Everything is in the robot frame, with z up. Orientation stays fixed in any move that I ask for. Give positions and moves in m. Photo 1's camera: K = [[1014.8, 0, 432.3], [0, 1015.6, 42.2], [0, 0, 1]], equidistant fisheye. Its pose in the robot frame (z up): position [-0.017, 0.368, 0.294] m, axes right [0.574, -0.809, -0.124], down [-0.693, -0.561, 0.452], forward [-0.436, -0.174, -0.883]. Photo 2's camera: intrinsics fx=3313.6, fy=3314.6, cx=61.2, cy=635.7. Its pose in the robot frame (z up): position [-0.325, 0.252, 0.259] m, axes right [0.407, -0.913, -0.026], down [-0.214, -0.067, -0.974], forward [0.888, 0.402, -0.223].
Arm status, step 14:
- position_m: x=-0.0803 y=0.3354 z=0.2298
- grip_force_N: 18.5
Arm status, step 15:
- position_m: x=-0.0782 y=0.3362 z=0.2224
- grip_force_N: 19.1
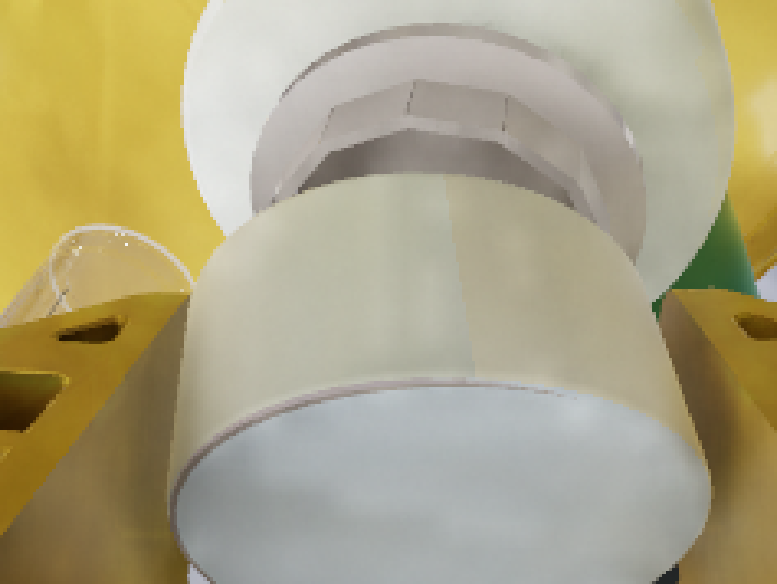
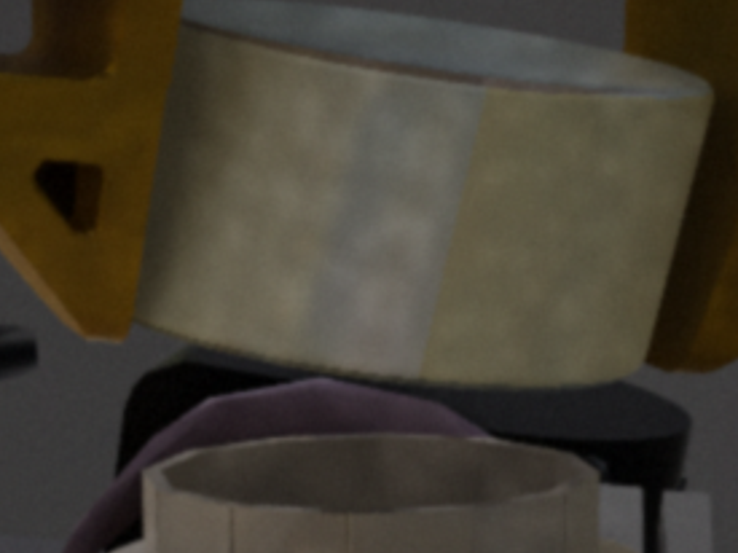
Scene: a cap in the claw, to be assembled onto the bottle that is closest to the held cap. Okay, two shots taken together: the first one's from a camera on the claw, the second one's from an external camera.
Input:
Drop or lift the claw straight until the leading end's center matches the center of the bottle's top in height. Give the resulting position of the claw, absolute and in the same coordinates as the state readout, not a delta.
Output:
x=-0.0782 y=0.3362 z=0.2114
